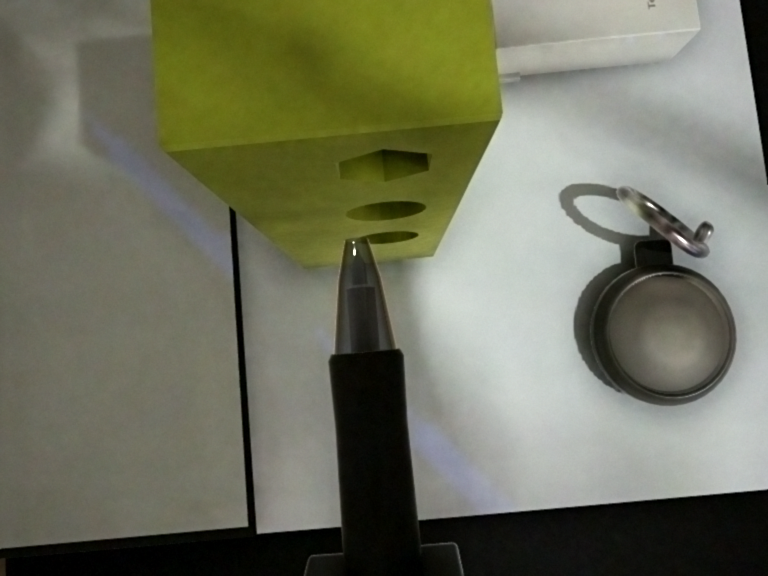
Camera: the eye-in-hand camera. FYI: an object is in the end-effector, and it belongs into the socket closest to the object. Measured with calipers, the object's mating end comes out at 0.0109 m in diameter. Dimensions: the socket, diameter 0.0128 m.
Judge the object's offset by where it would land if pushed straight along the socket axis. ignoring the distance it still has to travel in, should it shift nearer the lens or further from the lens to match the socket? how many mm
further from the lens, 3.8 mm

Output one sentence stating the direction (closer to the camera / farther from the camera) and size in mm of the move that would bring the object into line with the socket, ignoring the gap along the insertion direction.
Move it 3.8 mm farther from the camera.

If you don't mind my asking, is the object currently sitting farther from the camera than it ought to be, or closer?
closer

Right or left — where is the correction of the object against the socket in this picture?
Right
